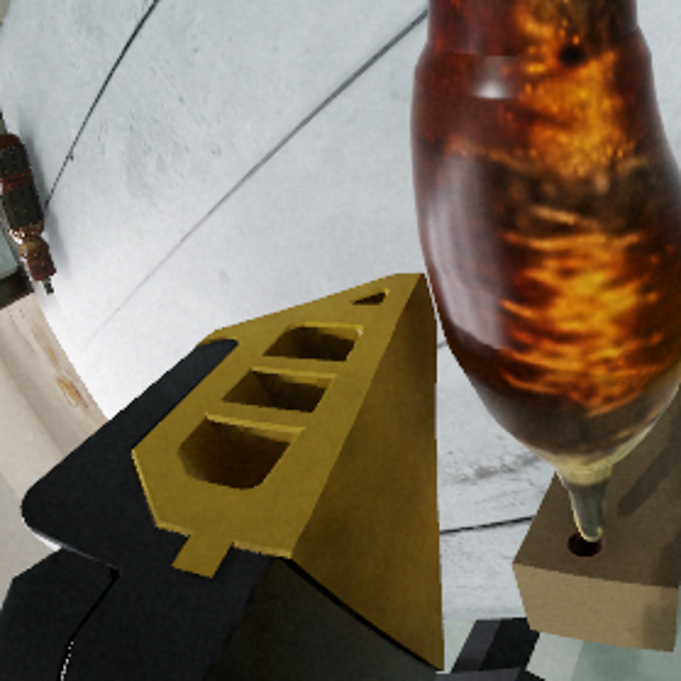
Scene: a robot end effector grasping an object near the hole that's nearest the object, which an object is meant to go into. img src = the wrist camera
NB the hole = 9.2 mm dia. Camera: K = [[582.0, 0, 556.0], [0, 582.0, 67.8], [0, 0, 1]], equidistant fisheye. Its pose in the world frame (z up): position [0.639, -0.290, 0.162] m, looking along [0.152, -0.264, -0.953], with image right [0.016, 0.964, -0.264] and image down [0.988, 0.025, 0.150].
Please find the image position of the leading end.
(592,532)
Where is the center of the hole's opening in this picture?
(586,543)
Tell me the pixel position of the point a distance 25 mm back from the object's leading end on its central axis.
(585,484)
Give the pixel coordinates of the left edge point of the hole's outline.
(567,545)
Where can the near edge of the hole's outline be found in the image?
(587,557)
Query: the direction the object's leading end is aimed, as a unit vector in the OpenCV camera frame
[0.10, 0.95, 0.30]
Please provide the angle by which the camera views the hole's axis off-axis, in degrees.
36
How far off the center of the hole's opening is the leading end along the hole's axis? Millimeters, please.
4.6 mm
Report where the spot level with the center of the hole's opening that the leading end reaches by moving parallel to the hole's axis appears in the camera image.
(593,542)
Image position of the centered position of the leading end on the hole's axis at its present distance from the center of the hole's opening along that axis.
(584,533)
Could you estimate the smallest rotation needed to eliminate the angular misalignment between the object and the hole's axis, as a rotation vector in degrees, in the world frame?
[1, -10, 2]
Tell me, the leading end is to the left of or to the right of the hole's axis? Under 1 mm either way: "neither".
right
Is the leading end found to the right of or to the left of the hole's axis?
right
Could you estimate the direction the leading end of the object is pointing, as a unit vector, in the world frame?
[0.98, 0.04, -0.17]
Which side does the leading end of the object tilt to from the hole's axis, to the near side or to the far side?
far side
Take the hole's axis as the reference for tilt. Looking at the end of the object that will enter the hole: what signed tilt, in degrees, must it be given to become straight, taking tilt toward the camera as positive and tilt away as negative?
10°
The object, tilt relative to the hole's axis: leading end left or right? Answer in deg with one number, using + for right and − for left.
1
